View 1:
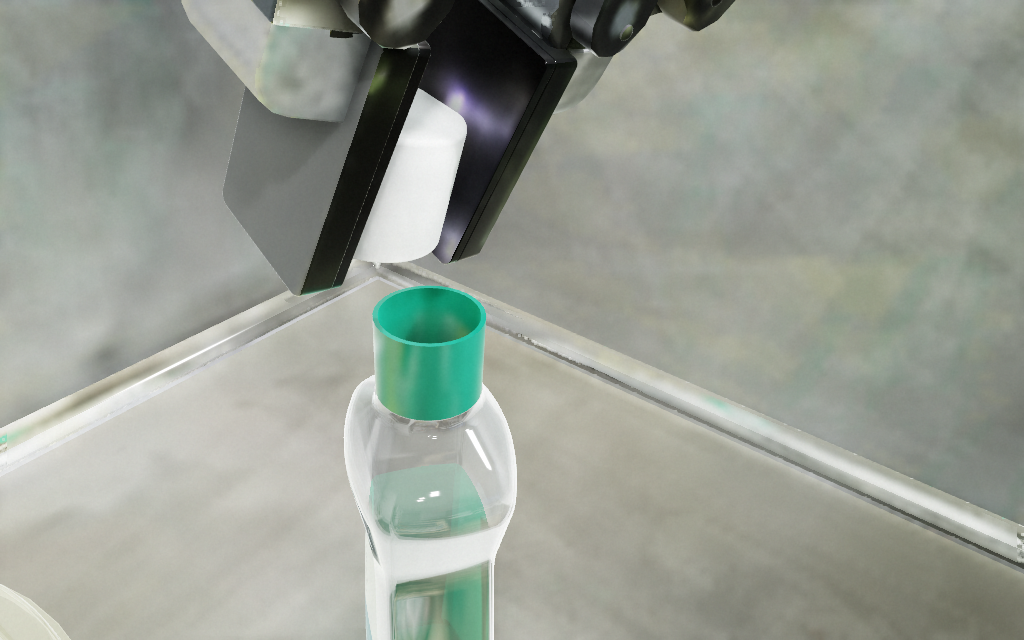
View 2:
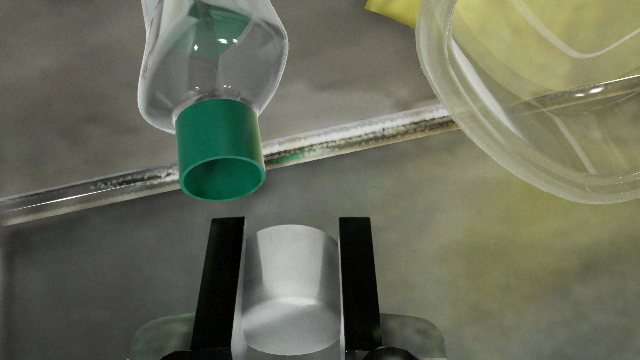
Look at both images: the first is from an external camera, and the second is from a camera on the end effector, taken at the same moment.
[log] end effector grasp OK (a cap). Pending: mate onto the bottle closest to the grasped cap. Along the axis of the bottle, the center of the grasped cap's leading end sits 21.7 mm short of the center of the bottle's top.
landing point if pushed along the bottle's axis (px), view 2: (276, 173)
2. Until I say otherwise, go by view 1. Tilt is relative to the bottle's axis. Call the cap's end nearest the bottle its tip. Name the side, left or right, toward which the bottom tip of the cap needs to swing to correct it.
right
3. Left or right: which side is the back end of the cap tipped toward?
Right
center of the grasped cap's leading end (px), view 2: (289, 255)
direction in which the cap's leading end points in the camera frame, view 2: [-0.03, -0.75, 0.66]
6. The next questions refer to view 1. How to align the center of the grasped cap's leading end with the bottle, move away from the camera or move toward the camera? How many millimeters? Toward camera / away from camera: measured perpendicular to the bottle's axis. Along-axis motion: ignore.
away, 7.6 mm
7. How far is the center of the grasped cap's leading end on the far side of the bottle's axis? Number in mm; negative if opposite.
-7.6
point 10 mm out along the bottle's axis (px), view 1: (430, 264)
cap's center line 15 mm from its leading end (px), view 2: (290, 314)
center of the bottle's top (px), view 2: (223, 179)
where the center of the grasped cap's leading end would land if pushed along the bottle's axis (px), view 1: (370, 339)
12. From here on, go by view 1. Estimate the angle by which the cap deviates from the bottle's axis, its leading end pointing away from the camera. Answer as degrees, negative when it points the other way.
4
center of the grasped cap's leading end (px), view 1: (365, 221)
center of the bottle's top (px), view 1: (429, 314)
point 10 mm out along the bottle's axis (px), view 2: (227, 216)
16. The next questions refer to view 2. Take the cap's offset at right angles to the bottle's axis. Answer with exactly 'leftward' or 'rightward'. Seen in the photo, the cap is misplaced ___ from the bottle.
rightward
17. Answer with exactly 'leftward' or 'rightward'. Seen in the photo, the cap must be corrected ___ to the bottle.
leftward
